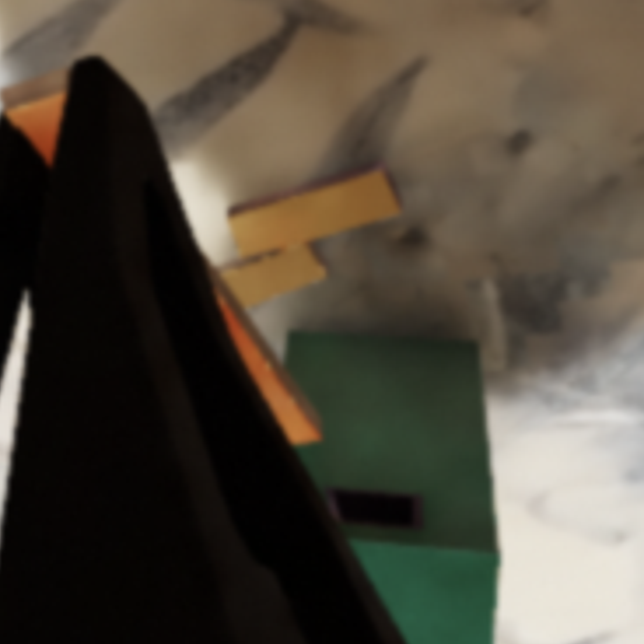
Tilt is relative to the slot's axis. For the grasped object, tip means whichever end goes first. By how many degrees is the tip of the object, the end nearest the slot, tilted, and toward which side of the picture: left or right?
17° to the right
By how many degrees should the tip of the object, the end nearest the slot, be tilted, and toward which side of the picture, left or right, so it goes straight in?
17° to the left
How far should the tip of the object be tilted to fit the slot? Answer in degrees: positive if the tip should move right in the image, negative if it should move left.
-17°
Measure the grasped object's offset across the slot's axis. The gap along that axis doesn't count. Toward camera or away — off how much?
1.8 mm away from the camera.
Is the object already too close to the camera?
No
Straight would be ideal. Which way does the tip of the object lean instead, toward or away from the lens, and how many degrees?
Away from the lens, 24°
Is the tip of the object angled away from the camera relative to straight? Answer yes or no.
yes
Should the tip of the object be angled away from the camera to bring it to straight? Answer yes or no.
no
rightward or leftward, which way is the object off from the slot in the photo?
leftward
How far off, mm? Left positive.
13.8 mm
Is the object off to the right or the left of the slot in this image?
The left
